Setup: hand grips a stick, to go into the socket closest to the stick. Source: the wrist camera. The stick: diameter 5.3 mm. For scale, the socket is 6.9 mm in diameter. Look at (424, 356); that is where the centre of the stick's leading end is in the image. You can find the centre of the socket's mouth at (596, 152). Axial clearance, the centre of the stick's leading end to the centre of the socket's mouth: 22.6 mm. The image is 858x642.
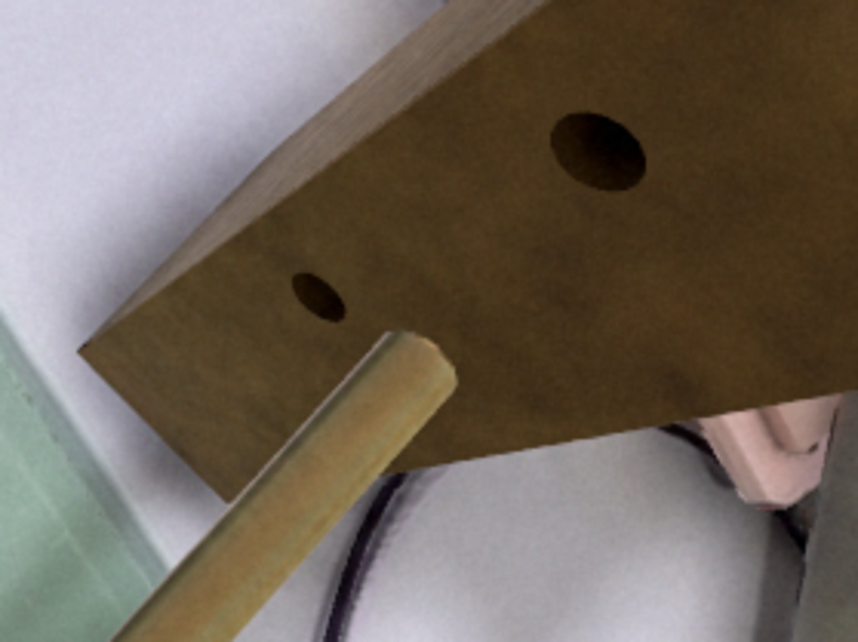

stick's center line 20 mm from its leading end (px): (213, 592)
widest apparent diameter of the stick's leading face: 87 px
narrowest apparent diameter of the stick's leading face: 37 px
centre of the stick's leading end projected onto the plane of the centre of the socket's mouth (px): (626, 124)
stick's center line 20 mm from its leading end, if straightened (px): (220, 590)

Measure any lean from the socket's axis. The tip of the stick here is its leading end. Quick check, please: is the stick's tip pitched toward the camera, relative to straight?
Yes

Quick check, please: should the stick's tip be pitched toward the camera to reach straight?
No

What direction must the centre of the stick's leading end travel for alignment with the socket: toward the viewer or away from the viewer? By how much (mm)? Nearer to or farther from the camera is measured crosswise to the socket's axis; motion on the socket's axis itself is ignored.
away, 3.7 mm

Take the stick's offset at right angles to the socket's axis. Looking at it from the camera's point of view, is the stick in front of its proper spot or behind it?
front

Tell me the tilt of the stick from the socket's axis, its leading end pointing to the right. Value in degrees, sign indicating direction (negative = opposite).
1
